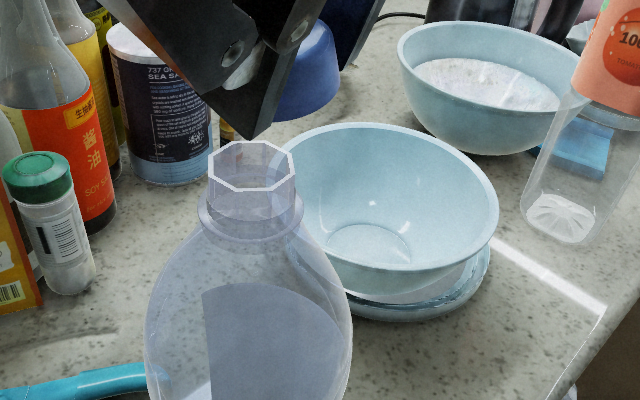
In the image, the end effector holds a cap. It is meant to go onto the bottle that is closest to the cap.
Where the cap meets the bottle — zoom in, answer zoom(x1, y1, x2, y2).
zoom(160, 0, 420, 260)
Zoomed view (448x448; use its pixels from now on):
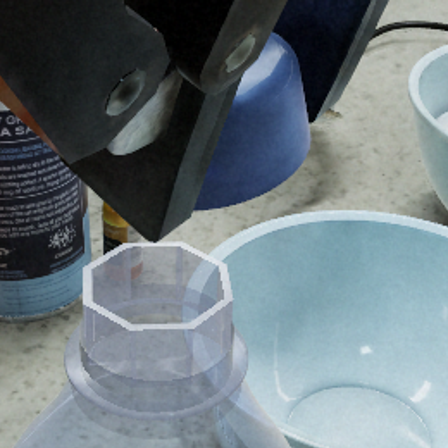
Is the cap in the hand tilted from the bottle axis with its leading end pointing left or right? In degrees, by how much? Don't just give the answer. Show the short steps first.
Leading end at (212, 151)
10 mm back along its center line: (200, 96)
If it were straight, that would be at (214, 93)
The difference has a component of 14.4 px left
At about 6.5 px/mm, that's 14.4 / 6.5 = 2.2 mm
Its back end leans asin(2.2 / 10) = 13° that way, so its leading end points right
Final answer: right, 13°
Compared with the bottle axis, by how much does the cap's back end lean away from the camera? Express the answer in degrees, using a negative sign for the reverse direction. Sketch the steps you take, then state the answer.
Leading end at (212, 151)
10 mm back along its center line: (200, 96)
If it were straight, that would be at (214, 93)
The difference has a component of 2.1 px towards the camera
At about 2.87 px/mm, that's 2.1 / 2.87 = 0.7 mm
Its back end leans asin(0.7 / 10) = 4° that way, so its leading end points away from the camera
Final answer: -4
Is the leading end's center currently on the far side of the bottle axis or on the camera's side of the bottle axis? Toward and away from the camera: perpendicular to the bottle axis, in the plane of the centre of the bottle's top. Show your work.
Leading end at (212, 151), bottle at (157, 283)
Gap along the axis ≈ 22.2 mm
Pushed straight on, it lands at (207, 264)
Its miss has a component of 20.4 px away from the camera
Scale that way ≈ 3.38 px/mm
Offset = 20.4 / 3.38 = 6.0 mm
Final answer: far side
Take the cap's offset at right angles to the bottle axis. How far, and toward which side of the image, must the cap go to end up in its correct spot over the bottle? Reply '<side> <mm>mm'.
left 8.5mm
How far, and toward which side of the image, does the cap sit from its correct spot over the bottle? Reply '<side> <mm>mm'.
right 8.5mm
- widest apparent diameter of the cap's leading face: 199 px
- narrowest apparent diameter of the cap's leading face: 108 px
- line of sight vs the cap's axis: 58°
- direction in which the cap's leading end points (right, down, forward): [0.13, 0.70, 0.70]
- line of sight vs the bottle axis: 54°
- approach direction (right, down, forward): [-0.08, 0.76, 0.64]
